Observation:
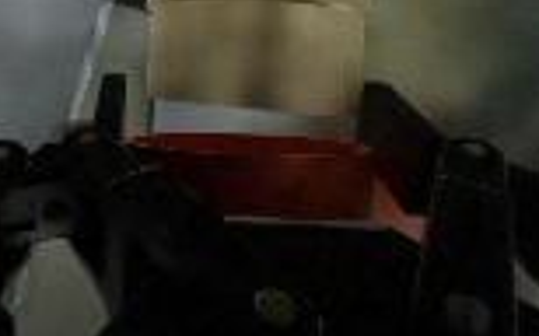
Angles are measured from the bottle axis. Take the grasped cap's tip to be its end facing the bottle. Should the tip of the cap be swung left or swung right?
It should be swung right.

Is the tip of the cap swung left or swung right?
It's swung left.
